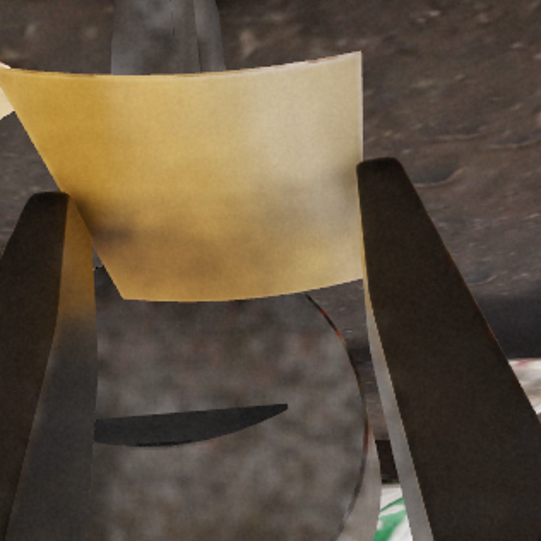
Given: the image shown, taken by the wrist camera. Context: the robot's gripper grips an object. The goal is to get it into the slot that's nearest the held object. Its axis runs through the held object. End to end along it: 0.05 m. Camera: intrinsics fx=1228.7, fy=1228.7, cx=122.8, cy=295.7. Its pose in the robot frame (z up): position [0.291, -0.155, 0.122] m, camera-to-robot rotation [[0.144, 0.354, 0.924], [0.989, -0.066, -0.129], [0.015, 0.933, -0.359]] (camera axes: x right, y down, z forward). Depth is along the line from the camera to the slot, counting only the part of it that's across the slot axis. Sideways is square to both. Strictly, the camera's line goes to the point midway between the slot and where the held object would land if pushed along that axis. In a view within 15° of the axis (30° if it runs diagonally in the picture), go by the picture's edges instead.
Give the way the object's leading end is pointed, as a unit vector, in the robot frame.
[0.99, 0.10, 0.03]
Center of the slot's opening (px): (165, 429)
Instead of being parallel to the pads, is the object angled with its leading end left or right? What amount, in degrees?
3° right
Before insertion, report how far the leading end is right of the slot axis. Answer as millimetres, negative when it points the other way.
+16
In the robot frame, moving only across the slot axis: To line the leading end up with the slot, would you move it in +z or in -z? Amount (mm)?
11 mm +z
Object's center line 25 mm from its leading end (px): (202, 198)
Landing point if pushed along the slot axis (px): (262, 339)
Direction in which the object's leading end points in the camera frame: [0.24, 0.37, 0.90]
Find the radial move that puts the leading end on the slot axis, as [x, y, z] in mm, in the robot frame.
[1.2, -12.8, 10.7]
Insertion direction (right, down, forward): [0.24, 0.35, 0.91]
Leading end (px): (243, 294)
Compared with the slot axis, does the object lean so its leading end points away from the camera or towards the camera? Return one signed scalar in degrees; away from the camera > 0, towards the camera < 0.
-1
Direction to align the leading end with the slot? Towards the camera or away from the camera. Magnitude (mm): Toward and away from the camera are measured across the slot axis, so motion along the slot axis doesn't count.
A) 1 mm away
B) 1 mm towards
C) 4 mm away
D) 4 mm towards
D
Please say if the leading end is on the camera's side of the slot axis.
No
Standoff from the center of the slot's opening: 16 mm
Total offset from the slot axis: 17 mm
